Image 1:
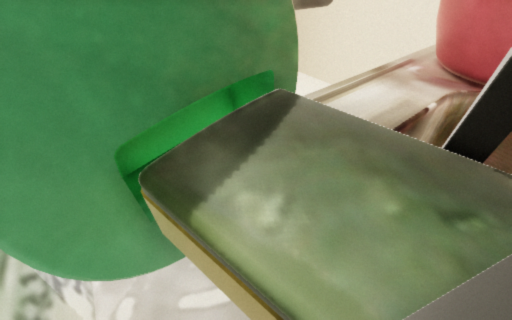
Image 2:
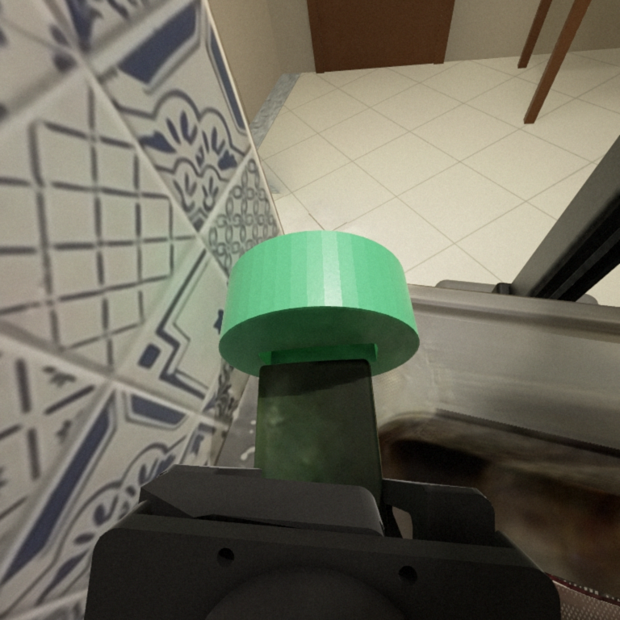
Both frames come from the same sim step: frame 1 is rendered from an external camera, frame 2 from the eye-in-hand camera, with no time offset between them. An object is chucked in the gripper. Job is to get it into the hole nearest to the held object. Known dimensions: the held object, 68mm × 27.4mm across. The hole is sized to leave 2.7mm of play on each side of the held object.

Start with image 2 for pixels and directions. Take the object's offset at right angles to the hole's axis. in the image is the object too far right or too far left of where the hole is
too far left
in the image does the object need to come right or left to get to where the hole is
right
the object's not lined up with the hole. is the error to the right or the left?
to the left
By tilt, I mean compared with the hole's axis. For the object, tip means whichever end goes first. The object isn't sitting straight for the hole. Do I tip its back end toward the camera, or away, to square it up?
Toward
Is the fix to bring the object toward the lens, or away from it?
Toward the lens, 2 mm.
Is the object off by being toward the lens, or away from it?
Away from the lens, 2 mm.
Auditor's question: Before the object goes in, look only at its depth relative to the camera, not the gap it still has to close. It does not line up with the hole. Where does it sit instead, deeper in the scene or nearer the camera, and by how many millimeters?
Deeper in the scene, 2 mm
